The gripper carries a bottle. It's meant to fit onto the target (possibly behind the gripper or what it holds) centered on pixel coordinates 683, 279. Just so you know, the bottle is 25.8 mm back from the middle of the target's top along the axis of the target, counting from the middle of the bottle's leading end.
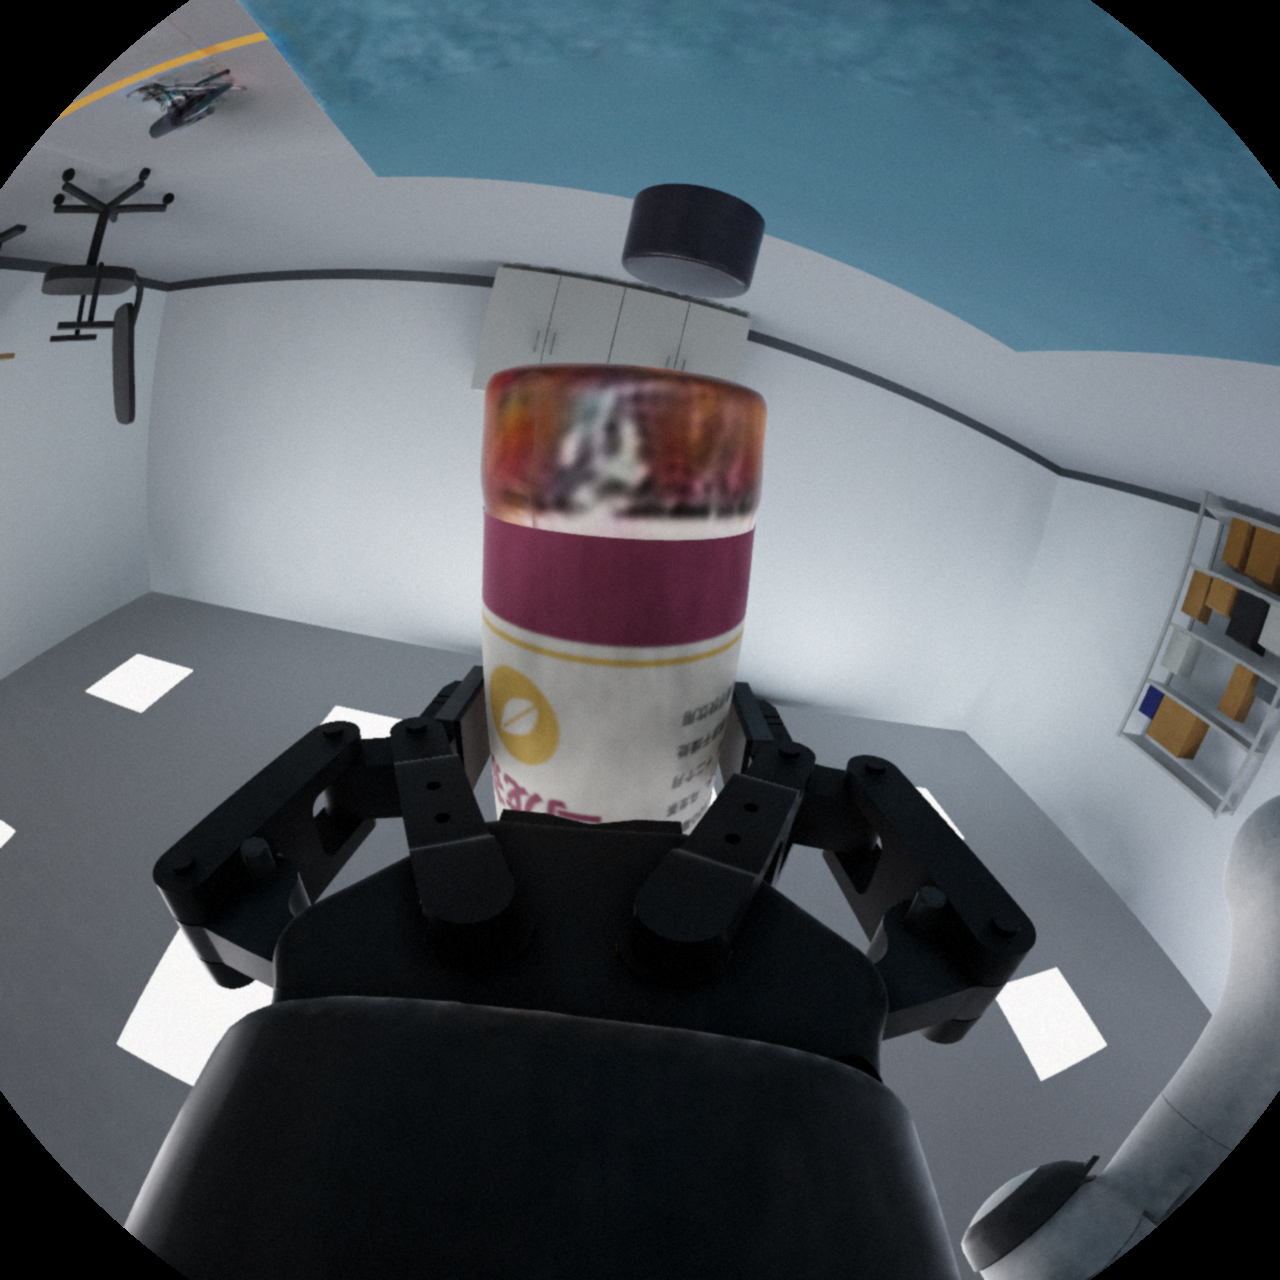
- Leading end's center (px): [627, 373]
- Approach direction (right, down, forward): [0.22, -0.91, -0.36]
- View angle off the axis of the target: 72.8 degrees
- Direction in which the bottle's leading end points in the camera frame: [0.08, -0.91, -0.40]
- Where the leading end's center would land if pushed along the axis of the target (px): [652, 270]

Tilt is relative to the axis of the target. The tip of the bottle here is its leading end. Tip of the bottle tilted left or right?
Left

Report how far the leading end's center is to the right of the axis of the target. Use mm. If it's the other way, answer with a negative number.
-7.5

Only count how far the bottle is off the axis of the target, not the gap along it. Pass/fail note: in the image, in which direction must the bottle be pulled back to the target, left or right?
Right

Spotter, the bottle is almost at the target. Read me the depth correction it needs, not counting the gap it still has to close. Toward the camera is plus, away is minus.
-1.8 mm

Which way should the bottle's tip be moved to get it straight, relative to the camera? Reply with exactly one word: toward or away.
away
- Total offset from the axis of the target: 7.7 mm
